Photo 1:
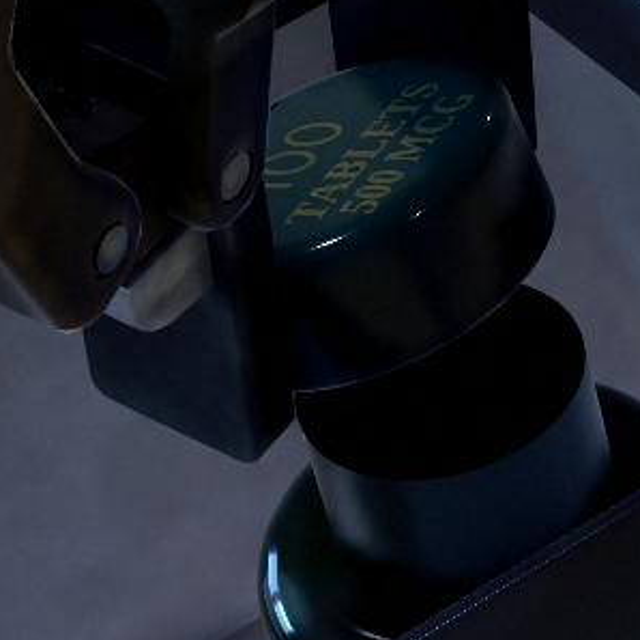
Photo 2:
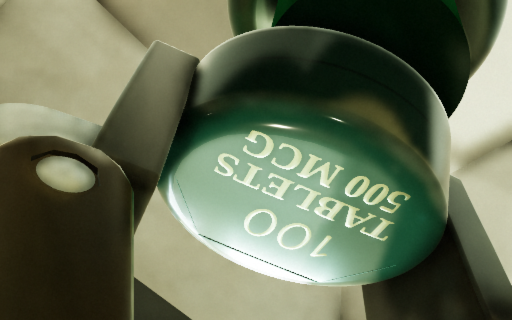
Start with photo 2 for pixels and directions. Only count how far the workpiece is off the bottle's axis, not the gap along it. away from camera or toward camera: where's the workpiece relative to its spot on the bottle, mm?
away from camera, 6 mm

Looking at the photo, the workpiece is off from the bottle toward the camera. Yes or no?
No

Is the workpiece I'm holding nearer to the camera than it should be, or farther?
It's farther than it should be.

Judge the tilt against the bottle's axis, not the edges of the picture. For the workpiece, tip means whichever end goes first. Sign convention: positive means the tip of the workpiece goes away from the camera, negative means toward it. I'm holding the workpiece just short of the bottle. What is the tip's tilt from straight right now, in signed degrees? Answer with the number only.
-13

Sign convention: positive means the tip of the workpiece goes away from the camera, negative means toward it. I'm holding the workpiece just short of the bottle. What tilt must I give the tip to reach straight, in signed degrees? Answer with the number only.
13

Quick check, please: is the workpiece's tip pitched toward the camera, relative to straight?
Yes

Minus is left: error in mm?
-7 mm

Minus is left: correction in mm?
7 mm

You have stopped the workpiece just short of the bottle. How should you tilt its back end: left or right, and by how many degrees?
Right, 8°
